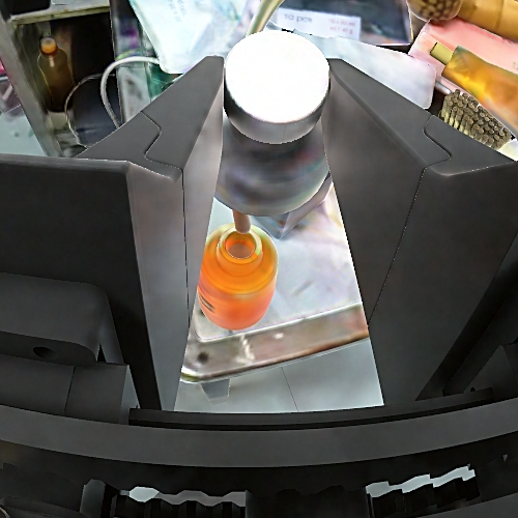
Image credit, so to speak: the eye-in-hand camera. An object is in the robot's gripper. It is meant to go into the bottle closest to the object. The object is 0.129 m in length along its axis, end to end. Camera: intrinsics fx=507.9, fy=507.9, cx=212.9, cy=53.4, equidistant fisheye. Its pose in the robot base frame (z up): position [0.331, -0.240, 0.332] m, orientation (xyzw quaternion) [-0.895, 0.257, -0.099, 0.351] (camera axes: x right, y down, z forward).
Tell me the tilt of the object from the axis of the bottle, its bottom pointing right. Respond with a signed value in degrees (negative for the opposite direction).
-1

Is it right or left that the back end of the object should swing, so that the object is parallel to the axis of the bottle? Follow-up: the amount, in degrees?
Left, 1 degree

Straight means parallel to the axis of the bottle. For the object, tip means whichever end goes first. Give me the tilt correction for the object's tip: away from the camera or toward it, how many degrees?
Toward the camera, 9°

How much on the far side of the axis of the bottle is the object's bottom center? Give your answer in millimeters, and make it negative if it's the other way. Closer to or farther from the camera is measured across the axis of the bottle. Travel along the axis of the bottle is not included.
-2.6

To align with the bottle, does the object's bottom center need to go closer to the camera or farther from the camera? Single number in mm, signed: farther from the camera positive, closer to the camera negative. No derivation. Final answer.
2.6

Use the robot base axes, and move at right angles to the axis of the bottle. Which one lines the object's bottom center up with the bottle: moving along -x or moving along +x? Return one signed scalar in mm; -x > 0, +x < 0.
-1.5

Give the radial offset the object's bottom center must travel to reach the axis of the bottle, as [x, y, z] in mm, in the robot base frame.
[1.5, 2.1, 0.0]

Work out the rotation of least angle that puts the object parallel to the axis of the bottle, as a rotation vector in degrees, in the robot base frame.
[-8, 5, 0]

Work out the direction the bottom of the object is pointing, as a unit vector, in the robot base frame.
[0.09, 0.13, -0.99]
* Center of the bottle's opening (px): (240, 244)
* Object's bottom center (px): (242, 227)
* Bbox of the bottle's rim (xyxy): [225, 230, 255, 258]
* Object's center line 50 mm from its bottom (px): (249, 191)
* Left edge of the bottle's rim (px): (225, 242)
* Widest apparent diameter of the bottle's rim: 30 px
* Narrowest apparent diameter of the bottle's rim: 27 px
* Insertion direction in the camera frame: [0.00, 0.68, 0.73]
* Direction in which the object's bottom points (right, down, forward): [0.01, 0.56, 0.83]
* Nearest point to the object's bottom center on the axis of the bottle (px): (243, 221)
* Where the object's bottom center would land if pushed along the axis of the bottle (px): (240, 249)
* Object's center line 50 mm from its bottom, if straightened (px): (249, 170)
